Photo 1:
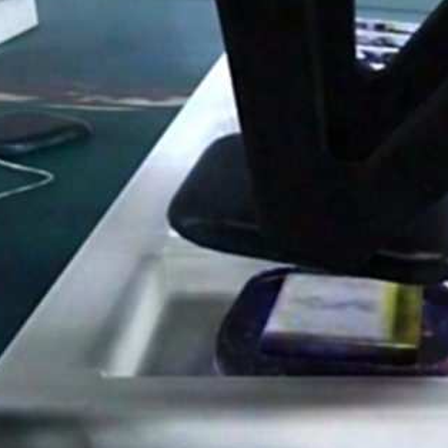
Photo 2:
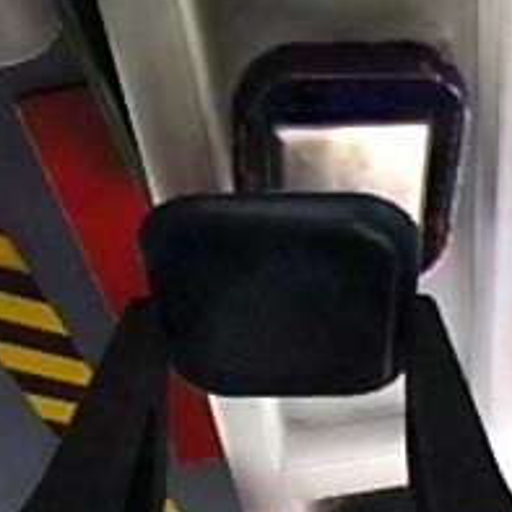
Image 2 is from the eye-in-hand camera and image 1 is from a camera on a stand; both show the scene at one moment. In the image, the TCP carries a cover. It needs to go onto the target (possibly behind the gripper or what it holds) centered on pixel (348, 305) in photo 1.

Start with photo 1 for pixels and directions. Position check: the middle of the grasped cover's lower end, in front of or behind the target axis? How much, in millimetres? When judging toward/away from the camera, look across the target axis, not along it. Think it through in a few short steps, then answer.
Photo 1: leading end at [329, 207], target at [348, 305]
Photo 2: leading end at [284, 302], target at [349, 198]
Let g be the gap along the axis, d the offset away from photo 1's camera, and s the offset to the right in photo 1
s ≈ -3.7 mm
In photo 1 it looks 16.4 mm out along the axis: 0.87 g + 0.5 d + 0.01 s = 16.4
In photo 2 it looks -12.3 mm across the axis (right is positive): 1.0 d - 0.06 s = -12.3
Solving: g = 26.1 mm, d = -12.5 mm
So: in front, 12.5 mm
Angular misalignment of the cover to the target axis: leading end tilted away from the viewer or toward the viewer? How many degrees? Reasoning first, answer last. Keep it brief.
If it were straight, the cover would be seen about 68° from end-on
It's seen about 61° from end-on
Its rear end leans 68 - 61 = 7° toward the viewer, so its leading end points away from the viewer
So: away, 7°
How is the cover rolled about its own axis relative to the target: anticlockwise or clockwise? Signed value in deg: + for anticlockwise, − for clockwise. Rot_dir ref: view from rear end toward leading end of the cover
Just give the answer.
2
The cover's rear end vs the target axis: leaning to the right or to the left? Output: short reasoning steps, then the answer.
Leading end at [329, 207]
10 mm back along its center line: [338, 153]
If it were straight, that would be at [330, 150]
The difference has a component of 7.9 px to the right
At about 6.33 px/mm, that's 7.9 / 6.33 = 1.2 mm
Its rear end leans asin(1.2 / 10) = 7° that way, so its leading end points to the left
So: right
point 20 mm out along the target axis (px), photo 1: [351, 213]
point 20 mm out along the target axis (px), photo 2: [365, 279]
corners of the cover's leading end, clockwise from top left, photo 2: [122, 192], [426, 188], [408, 386], [175, 388]
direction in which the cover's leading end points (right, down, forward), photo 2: [0.00, -0.81, 0.59]
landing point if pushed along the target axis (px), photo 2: [272, 192]
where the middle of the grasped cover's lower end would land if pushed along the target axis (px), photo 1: [327, 339]
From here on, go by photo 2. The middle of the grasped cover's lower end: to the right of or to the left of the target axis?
left
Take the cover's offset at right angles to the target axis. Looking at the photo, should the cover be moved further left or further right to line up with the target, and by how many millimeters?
Further right, 12.6 mm
